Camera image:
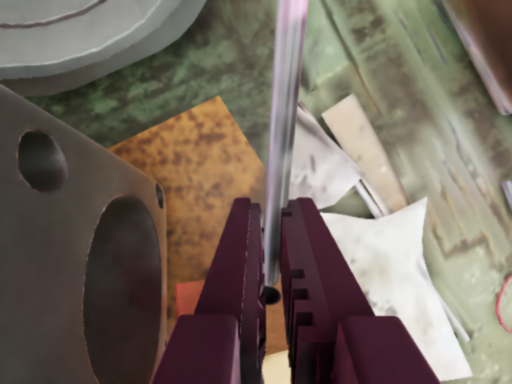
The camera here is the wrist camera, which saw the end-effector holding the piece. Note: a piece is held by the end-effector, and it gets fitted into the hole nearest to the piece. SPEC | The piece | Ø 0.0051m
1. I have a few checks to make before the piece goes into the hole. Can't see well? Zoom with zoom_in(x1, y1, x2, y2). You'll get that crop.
zoom_in(170, 190, 330, 350)
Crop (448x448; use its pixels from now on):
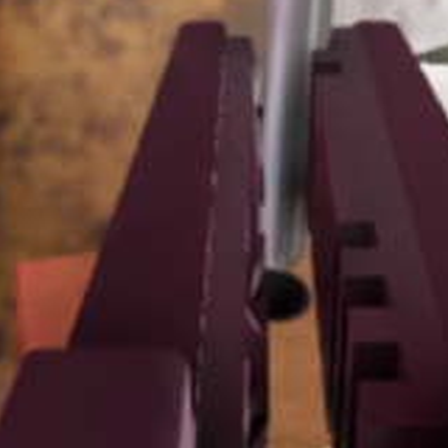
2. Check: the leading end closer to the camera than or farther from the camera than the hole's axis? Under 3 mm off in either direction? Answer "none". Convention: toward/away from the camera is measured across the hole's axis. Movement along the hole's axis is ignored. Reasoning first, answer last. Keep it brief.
Leading end at [280, 252], hole at [274, 294]
Gap along the axis ≈ 4.5 mm
Pushed straight in, it lands at [277, 291]
Its miss has a component of 3.8 px farther from the camera
Scale that way ≈ 7.67 px/mm
Offset = 3.8 / 7.67 = 0.5 mm
Answer: none
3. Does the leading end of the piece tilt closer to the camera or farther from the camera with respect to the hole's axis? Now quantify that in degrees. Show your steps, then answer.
If it were straight, the piece would be seen about 50° from end-on
It's seen about 47° from end-on
Its rear end leans 50 - 47 = 3° closer to the camera, so its leading end points farther from the camera
Answer: Farther, 3°
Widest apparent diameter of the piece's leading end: 56 px
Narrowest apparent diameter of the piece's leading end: 40 px
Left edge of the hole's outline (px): [242, 291]
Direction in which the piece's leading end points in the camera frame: [-0.04, 0.90, 0.43]
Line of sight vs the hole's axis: 48°
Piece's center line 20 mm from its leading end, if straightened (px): [295, 56]
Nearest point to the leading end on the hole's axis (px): [277, 255]
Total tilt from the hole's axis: 3°
